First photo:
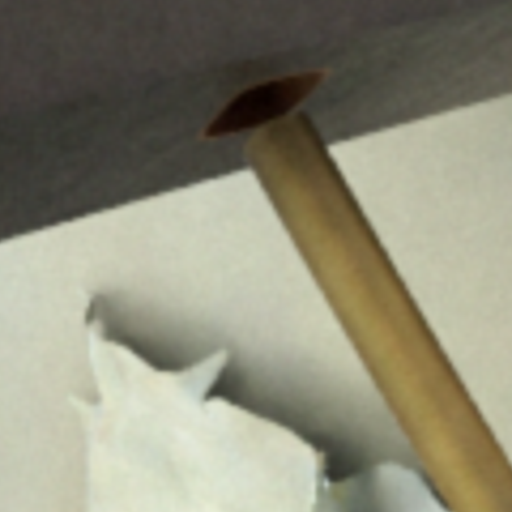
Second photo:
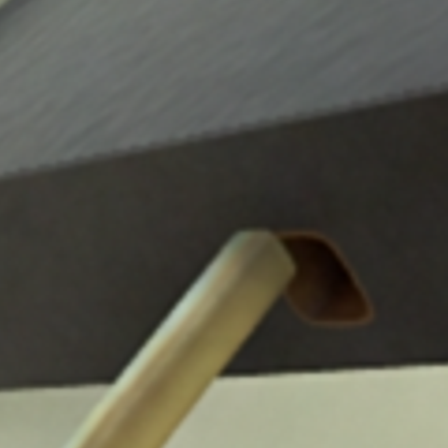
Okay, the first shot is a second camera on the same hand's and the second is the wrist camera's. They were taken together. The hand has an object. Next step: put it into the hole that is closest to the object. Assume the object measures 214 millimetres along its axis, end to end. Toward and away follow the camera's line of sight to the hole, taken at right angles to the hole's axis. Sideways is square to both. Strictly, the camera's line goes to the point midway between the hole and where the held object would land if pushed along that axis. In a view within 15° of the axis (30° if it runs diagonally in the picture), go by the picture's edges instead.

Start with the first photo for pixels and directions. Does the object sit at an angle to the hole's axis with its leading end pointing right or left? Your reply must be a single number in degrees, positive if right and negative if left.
-3.6
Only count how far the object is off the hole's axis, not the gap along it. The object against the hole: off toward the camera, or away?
away
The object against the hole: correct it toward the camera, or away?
toward the camera
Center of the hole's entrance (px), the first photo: (263, 104)
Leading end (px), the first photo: (273, 129)
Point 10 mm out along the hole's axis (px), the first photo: (330, 242)
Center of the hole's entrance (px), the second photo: (314, 279)
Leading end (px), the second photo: (266, 251)
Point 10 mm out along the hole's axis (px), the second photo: (239, 375)
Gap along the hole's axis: 0.7 mm
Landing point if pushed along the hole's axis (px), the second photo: (271, 245)
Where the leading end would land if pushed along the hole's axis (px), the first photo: (268, 120)
